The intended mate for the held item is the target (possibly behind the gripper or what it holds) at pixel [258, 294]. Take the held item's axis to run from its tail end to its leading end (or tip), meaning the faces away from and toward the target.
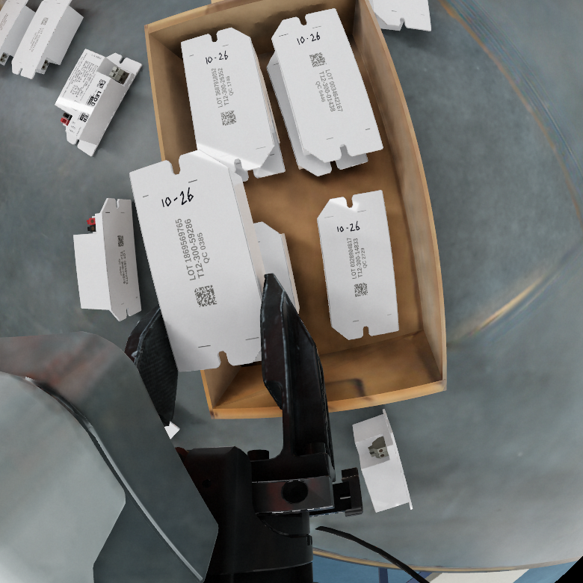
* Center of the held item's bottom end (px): x=215, y=257
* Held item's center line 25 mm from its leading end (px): x=198, y=264
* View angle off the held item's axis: 16 degrees
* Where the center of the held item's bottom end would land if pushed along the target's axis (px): x=239, y=247
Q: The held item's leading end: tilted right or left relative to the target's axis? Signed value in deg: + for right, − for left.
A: -1
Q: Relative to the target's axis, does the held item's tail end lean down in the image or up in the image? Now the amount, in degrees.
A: 0 degrees
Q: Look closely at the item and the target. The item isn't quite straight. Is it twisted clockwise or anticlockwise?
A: anticlockwise
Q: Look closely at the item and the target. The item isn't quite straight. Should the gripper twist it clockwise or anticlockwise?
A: clockwise
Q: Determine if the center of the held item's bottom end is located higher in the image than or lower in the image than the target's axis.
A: Higher
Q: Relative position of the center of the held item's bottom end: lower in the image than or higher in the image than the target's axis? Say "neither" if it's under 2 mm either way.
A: Higher
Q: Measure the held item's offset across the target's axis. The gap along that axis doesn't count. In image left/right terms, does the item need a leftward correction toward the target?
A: No
